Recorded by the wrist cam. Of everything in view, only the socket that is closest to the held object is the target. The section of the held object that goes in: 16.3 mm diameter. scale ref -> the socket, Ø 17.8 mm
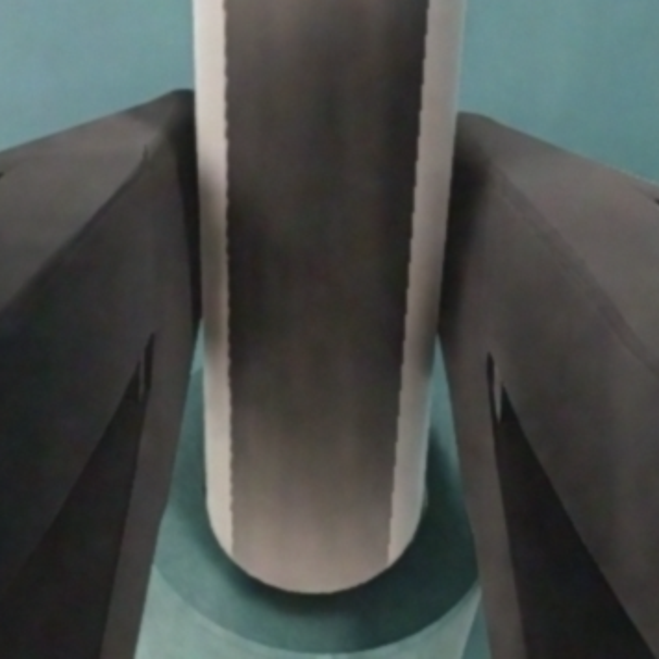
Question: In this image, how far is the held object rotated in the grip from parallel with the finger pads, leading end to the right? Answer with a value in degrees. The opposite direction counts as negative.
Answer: 0

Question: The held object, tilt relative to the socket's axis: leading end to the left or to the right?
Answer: right

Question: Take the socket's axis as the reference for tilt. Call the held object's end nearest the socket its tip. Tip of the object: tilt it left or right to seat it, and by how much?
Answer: Left by 6°

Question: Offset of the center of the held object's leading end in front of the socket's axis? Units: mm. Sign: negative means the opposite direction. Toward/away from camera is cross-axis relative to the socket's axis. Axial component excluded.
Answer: 5

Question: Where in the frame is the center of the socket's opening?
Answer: [316, 484]

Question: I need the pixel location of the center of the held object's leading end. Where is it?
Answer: [314, 510]

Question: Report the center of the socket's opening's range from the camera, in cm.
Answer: 14.1 cm

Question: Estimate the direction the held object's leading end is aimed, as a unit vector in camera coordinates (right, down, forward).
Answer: [-0.06, 0.82, 0.58]

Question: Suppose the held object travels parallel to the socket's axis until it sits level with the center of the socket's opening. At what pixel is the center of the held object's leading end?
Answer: [309, 533]

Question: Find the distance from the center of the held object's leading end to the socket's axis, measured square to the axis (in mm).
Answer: 5 mm
